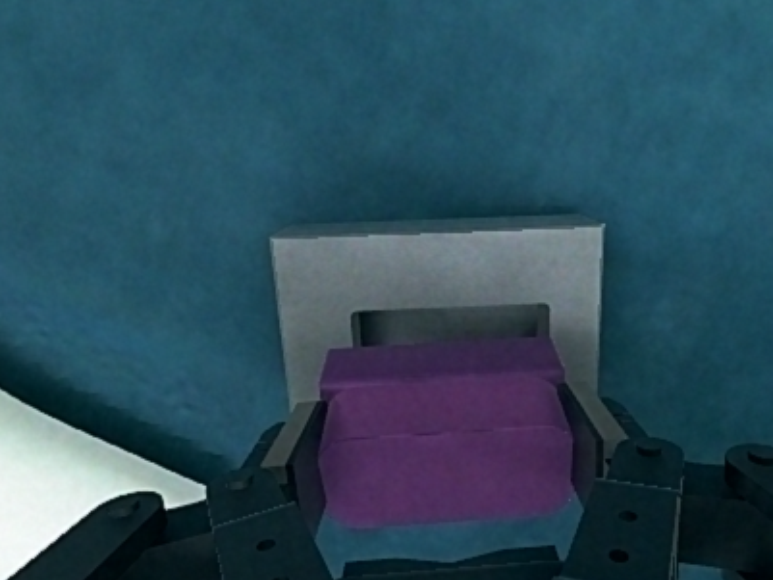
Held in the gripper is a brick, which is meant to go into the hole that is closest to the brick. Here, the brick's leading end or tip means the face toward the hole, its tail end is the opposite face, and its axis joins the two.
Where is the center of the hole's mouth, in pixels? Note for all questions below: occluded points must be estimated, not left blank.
(452, 356)
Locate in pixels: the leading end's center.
(442, 388)
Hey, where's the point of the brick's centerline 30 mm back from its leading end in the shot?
(447, 456)
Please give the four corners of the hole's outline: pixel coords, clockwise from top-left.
(349, 311), (550, 302), (548, 397), (357, 407)
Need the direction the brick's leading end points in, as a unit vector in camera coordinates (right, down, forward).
[-0.06, -0.48, 0.87]
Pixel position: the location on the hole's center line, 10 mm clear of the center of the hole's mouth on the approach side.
(453, 366)
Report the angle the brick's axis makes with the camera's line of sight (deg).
35°
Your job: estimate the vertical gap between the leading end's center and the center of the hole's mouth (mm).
29.8 mm
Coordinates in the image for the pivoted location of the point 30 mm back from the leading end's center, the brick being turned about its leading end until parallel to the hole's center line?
(446, 434)
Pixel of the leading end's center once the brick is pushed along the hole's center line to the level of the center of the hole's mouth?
(439, 355)
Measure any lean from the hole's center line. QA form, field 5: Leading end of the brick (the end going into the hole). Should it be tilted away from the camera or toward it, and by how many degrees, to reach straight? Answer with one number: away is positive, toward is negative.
12°
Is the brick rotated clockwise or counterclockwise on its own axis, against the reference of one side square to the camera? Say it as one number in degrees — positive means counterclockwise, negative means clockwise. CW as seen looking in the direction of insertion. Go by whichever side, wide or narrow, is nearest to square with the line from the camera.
-1
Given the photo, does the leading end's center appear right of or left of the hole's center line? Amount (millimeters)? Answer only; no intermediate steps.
left, 4.4 mm
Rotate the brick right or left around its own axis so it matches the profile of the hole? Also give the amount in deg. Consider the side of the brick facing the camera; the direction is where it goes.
right, 1°
